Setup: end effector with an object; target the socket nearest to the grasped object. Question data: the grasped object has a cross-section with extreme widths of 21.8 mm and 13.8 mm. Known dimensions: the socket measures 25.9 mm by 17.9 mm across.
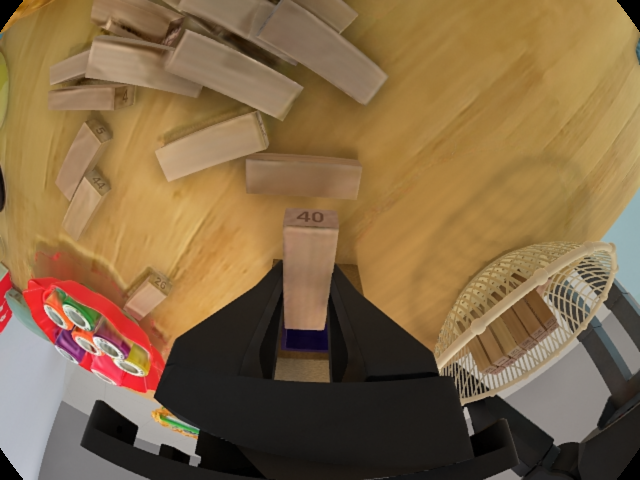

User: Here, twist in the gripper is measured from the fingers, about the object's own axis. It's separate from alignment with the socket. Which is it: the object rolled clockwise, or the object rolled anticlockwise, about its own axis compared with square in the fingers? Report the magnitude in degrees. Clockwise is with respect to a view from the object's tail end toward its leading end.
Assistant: 1° anticlockwise
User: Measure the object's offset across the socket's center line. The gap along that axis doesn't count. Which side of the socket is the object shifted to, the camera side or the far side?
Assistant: The far side, 6.0 mm.
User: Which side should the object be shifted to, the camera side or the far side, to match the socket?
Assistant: The camera side, 6.0 mm.
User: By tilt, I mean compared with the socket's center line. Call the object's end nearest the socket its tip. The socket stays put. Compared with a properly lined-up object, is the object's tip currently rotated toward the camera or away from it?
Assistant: The tip is rotated 2° away from the camera.
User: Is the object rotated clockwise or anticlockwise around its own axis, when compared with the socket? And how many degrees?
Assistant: 0°
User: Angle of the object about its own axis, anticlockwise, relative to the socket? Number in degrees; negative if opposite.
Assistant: 0
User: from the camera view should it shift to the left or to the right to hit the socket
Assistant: to the right
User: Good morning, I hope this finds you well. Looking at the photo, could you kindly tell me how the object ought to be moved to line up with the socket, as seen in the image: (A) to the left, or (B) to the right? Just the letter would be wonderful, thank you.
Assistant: B
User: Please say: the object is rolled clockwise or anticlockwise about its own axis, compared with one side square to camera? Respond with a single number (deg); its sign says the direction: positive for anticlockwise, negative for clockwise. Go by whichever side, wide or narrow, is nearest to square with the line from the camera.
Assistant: 1
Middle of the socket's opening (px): (309, 336)
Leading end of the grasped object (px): (304, 320)
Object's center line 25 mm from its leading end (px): (306, 289)
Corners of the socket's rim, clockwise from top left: (286, 322), (331, 324), (332, 350), (285, 348)
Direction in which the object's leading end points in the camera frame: [-0.08, 0.81, 0.58]
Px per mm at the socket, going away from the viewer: 1.4
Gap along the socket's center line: 6.6 mm
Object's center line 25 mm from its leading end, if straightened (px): (308, 288)
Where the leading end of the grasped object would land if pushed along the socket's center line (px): (303, 327)
